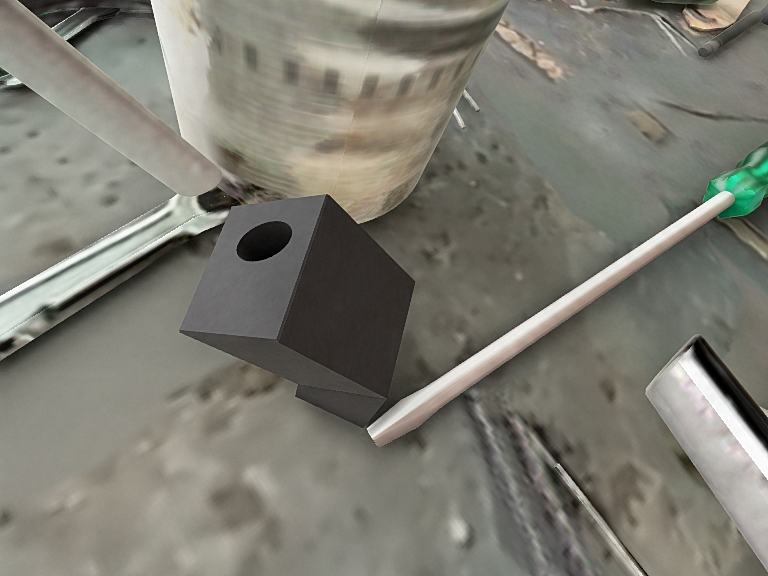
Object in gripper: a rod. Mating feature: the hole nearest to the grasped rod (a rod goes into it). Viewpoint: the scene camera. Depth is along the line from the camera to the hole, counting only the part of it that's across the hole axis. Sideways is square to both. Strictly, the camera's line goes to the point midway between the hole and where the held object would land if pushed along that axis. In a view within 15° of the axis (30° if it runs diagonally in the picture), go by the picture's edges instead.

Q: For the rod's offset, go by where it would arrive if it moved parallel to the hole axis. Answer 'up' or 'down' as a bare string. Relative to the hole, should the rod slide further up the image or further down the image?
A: down

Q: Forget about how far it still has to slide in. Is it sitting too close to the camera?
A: Yes

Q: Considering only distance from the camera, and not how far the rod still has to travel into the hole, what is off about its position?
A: It is too close to the camera
